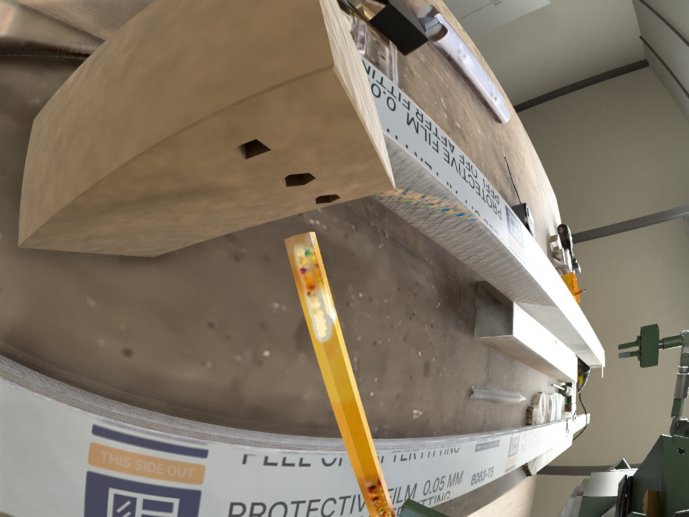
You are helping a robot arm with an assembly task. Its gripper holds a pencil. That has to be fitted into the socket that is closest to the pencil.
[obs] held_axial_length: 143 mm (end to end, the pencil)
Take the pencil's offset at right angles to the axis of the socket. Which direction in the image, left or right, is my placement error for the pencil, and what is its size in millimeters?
Left, 2 mm

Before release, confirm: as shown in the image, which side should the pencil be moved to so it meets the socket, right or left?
Right

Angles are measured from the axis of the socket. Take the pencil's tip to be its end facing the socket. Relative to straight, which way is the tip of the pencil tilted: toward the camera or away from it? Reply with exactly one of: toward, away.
toward

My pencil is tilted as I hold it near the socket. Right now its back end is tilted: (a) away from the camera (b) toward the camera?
a

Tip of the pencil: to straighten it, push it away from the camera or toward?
Away

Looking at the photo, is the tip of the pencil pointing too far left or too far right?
It's pointing too far left.

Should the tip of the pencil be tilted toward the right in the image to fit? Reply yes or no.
yes

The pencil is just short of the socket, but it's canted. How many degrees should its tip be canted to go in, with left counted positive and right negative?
-5°
